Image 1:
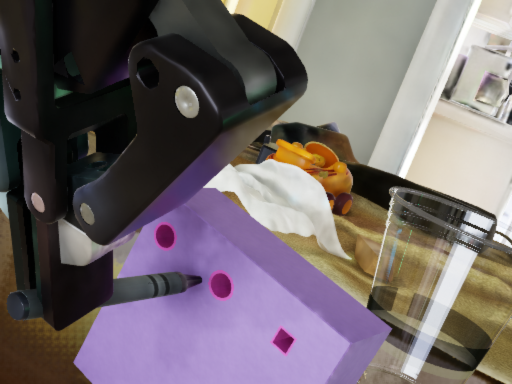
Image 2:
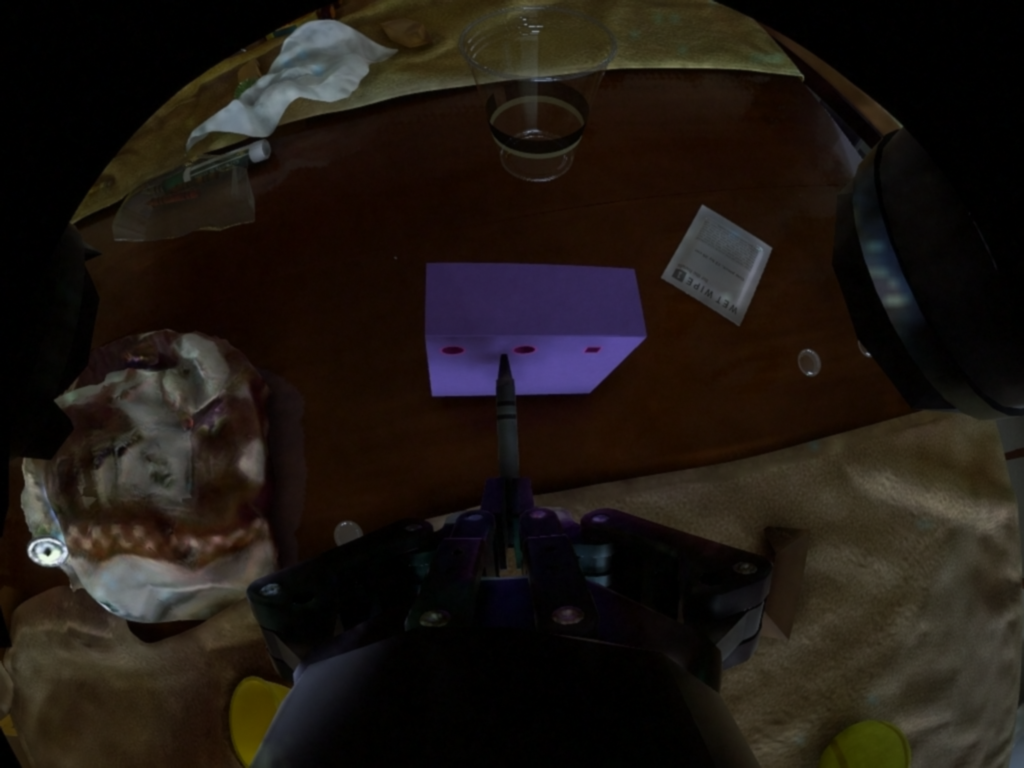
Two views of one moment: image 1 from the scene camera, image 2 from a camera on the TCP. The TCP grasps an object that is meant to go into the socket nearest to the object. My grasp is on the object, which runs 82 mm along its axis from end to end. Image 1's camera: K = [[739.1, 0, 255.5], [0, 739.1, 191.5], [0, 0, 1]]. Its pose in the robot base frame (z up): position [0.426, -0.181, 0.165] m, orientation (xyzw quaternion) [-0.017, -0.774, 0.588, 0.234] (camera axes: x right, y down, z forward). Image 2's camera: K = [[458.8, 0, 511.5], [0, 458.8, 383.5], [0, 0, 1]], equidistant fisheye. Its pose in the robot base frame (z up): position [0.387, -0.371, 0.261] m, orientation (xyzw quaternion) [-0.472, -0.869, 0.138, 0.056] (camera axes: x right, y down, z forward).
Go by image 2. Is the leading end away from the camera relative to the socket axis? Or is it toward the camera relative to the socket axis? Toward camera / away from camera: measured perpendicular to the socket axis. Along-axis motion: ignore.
Away
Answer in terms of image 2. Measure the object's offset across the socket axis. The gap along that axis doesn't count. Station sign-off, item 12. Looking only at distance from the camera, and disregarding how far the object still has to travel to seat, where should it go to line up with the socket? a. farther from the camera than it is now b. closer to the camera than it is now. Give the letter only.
b
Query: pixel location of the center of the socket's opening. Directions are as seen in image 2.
(524, 350)
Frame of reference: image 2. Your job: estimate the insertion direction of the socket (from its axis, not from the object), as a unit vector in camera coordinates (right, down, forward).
[-0.06, -0.95, 0.29]
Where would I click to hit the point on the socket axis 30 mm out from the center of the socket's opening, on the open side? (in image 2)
(529, 418)
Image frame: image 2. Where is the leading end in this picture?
(503, 353)
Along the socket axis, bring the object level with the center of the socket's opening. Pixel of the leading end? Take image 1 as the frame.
(200, 279)
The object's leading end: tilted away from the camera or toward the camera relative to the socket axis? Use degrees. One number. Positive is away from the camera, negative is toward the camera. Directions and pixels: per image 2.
-1.3
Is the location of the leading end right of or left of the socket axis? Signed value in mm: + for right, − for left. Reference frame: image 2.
-8.9
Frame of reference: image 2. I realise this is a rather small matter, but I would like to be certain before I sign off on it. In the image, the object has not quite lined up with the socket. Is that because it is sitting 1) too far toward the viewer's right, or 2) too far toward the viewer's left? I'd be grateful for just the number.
2
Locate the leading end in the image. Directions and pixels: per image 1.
(200, 279)
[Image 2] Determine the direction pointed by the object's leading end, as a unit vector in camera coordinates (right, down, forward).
[-0.05, -0.96, 0.27]
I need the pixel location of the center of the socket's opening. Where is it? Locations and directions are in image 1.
(221, 285)
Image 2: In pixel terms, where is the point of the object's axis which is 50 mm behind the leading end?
(509, 469)
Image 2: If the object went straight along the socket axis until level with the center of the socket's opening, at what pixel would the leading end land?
(503, 353)
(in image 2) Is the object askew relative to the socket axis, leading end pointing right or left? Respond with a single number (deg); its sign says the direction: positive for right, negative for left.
0.7
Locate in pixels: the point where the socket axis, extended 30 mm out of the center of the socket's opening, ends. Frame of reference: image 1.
(167, 294)
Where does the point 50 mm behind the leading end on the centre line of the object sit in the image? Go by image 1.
(99, 295)
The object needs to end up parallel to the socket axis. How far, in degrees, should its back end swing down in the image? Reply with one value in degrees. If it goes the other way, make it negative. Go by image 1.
-0.7
